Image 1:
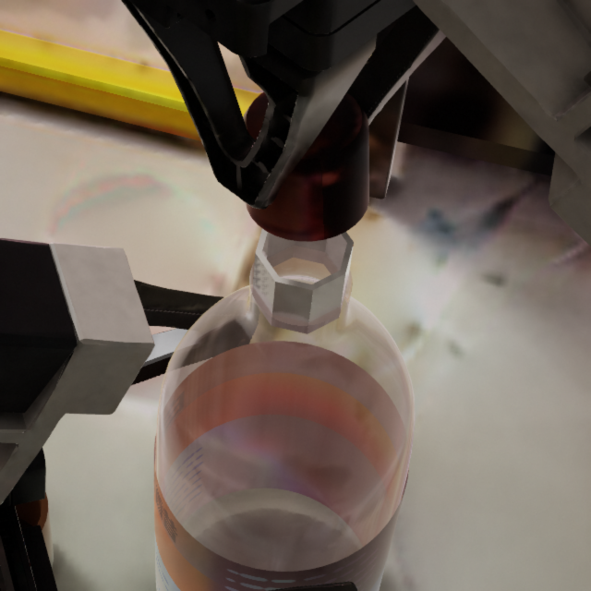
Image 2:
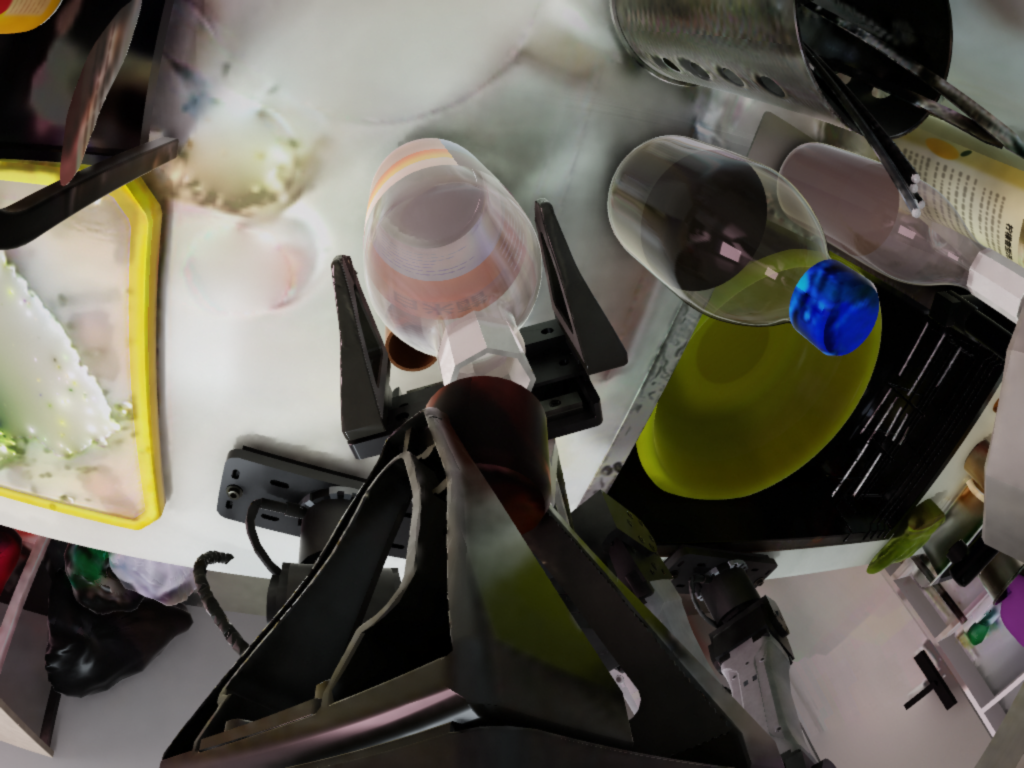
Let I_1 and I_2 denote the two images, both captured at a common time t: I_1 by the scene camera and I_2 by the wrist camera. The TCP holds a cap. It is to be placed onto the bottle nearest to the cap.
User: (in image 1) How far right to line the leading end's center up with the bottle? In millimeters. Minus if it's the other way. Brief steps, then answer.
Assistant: Leading end at (307, 196), bottle at (305, 247)
Gap along the axis ≈ 14.6 mm
Pushed straight on, it lands at (303, 231)
Its miss has a component of 3.3 px left
Scale that way ≈ 4.4 px/mm
Offset = 3.3 / 4.4 = 0.7 mm
Answer: 0.7
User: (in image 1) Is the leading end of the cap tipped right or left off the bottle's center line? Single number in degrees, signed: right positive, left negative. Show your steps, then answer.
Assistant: Leading end at (307, 196)
10 mm back along its center line: (306, 164)
If it were straight, that would be at (310, 171)
The difference has a component of 4.6 px left
At about 4.59 px/mm, that's 4.6 / 4.59 = 1.0 mm
Its tail end leans asin(1.0 / 10) = 6° that way, so its leading end points right
Answer: 6
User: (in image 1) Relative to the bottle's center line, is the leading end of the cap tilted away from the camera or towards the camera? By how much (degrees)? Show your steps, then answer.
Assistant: Leading end at (307, 196)
10 mm back along its center line: (306, 164)
If it were straight, that would be at (310, 171)
The difference has a component of 7.4 px away from the camera
At about 3.8 px/mm, that's 7.4 / 3.8 = 1.9 mm
Its tail end leans asin(1.9 / 10) = 11° that way, so its leading end points towards the camera
Answer: towards, 11°
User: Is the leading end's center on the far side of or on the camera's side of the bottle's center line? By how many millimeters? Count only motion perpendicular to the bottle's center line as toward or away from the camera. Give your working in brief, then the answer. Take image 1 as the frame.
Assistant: Image 1: leading end at (307, 196), bottle at (305, 247)
Image 2: leading end at (484, 425), bottle at (491, 386)
Let g be the gap along the axis, d the offset away from image 1's camera, and s the offset to the right in image 1
s ≈ -0.8 mm
In image 1 it looks 11.3 mm out along the axis: 0.53 g + 0.85 d = 11.3
In image 2 it looks 7.6 mm out along the axis: 0.58 g - 0.34 d - 0.74 s = 7.6
Solving: g = 14.6 mm, d = 4.2 mm
Answer: far side, 4.2 mm
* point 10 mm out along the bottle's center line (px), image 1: (307, 224)
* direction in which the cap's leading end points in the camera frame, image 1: [0.03, 0.67, 0.74]
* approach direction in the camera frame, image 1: [-0.06, 0.51, 0.86]
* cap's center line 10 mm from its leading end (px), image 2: (482, 457)
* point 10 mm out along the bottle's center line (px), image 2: (499, 410)
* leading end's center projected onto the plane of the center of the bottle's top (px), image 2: (474, 388)
